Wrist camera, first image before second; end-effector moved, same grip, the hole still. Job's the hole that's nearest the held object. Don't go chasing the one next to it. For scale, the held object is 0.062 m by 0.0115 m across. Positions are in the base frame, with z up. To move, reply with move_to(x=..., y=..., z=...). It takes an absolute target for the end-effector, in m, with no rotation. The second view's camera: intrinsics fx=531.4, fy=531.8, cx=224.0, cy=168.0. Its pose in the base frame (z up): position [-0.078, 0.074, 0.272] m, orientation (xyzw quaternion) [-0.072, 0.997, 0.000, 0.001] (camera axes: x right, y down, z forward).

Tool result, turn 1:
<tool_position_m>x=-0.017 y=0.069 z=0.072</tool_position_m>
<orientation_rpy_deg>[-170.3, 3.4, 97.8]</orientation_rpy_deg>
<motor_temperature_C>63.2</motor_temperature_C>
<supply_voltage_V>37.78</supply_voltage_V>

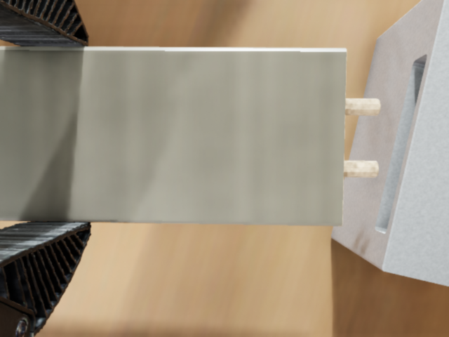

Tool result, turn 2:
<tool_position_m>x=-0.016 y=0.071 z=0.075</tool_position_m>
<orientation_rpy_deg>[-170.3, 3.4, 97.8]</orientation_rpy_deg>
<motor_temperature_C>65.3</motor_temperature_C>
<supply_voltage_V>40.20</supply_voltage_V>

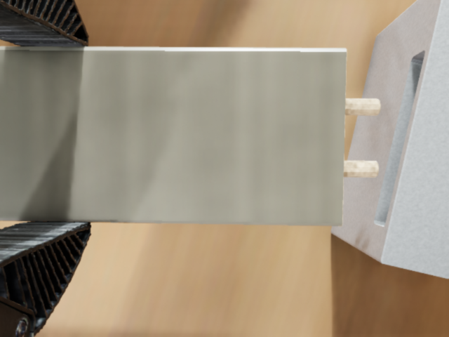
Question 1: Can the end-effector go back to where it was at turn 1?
move_to(x=-0.017, y=0.069, z=0.072)
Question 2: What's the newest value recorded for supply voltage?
40.20 V
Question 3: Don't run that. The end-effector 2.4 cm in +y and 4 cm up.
move_to(x=-0.016, y=0.095, z=0.115)
